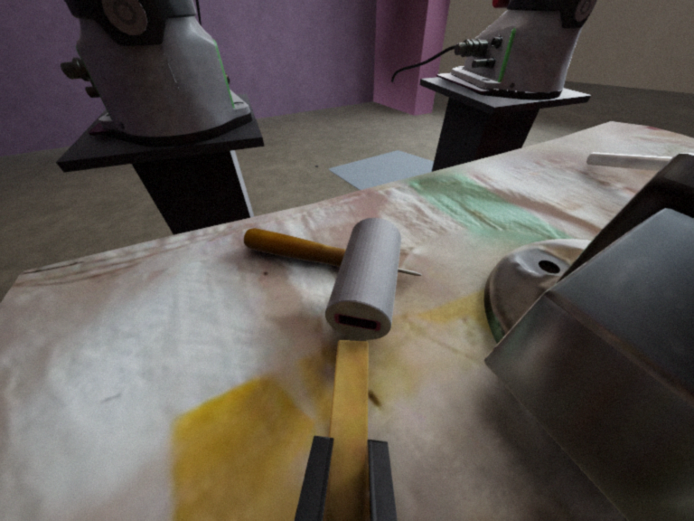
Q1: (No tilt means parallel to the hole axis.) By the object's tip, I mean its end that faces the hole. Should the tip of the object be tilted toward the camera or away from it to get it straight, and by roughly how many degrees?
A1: Away from the camera, 8°
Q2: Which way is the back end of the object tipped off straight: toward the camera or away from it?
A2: The back end is tipped away from the camera.
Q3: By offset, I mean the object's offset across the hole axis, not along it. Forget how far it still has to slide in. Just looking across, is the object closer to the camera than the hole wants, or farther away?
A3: farther away
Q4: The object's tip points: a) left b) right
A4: a
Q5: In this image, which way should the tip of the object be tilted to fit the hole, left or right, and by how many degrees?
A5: Right, 9 degrees
